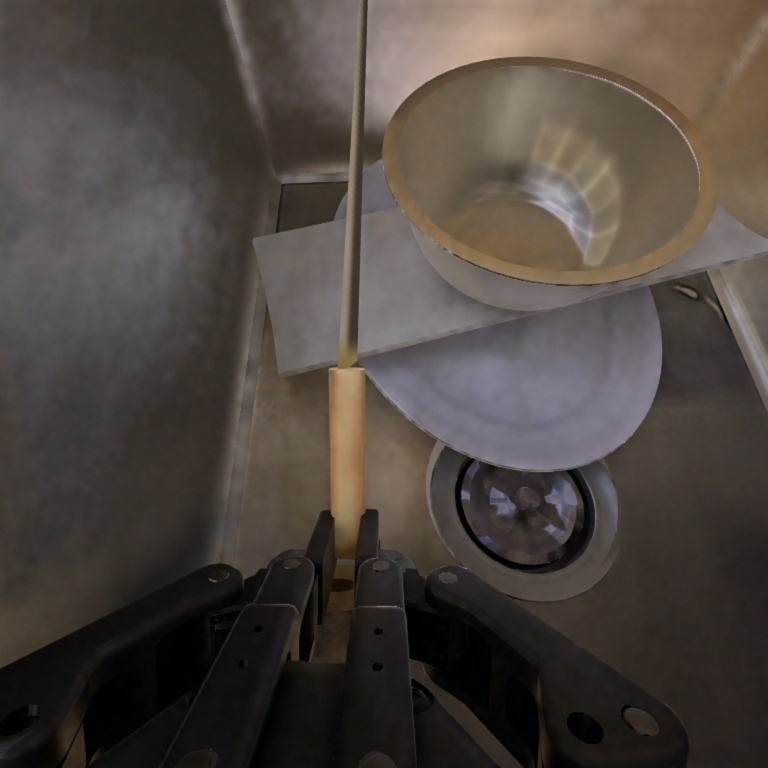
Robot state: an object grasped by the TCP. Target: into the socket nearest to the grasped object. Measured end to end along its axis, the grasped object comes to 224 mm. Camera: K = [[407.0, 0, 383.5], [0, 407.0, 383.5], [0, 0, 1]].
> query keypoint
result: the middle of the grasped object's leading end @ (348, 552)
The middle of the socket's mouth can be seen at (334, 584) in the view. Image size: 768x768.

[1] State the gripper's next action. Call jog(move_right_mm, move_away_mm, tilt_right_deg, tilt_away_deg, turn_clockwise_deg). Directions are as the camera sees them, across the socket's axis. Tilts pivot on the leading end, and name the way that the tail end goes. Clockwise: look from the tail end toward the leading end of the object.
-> jog(-5.3, -2.7, 0, 14, 0)
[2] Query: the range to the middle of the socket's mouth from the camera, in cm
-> 17.0 cm
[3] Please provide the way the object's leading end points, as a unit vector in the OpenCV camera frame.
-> [-0.03, 0.99, 0.15]
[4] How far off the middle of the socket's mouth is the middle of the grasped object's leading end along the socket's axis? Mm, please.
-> 10.8 mm
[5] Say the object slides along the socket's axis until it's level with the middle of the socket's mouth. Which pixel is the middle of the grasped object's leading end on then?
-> (348, 581)
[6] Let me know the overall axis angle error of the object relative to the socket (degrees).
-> 14
